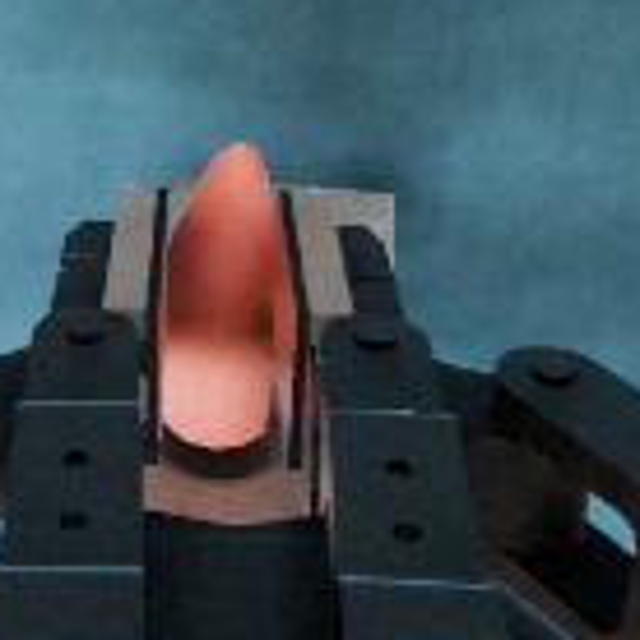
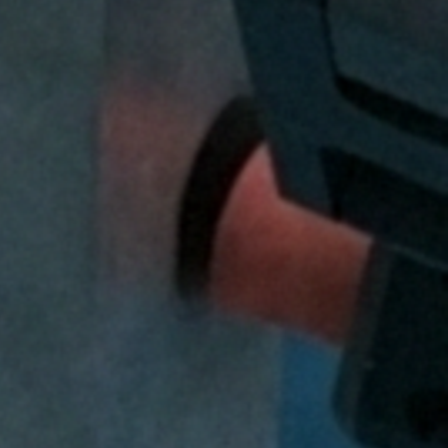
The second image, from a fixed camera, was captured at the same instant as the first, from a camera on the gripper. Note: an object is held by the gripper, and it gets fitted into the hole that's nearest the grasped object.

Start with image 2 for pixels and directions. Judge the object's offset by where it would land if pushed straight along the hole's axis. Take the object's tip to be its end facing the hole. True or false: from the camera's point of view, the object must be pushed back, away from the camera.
False
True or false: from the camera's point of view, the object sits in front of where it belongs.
False
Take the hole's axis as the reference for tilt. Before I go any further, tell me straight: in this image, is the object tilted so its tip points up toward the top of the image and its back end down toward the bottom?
Yes
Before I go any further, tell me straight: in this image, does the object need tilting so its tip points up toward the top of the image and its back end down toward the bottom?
No
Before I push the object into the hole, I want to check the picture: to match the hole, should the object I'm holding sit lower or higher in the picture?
higher
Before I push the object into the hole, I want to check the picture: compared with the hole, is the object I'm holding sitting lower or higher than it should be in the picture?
lower
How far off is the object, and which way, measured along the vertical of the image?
1.5 mm toward the bottom
